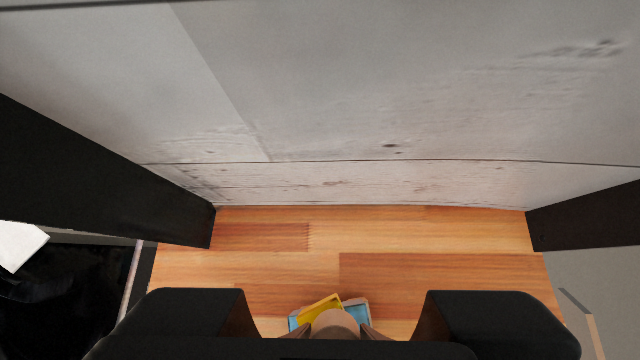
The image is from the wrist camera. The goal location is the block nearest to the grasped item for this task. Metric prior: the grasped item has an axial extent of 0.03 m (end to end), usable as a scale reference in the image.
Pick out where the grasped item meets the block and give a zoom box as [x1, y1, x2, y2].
[270, 200, 430, 360]
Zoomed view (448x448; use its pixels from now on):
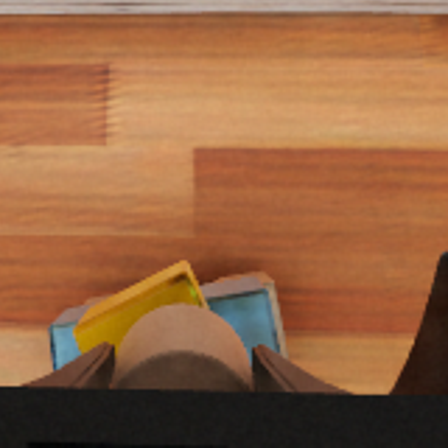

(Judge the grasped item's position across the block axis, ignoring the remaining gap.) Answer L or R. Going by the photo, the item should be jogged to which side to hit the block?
L

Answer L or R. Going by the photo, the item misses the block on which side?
R

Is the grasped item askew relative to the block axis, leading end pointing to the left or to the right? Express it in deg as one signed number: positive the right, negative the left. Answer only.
0

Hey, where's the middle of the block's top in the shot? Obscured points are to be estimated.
(156, 364)

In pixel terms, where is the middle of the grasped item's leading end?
(182, 376)

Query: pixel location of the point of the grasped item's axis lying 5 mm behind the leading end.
(182, 385)

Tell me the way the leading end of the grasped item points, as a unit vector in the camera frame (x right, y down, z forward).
[0.06, 0.20, 0.98]

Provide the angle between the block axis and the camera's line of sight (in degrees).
12°

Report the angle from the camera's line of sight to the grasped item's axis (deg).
19°

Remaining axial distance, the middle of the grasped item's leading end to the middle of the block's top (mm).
Unclear from nearly end-on: probably 0 to 18 mm. A side view would settle it.

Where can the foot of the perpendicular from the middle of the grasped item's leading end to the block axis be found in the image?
(154, 375)

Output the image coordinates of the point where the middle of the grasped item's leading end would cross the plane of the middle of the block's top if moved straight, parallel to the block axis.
(182, 365)
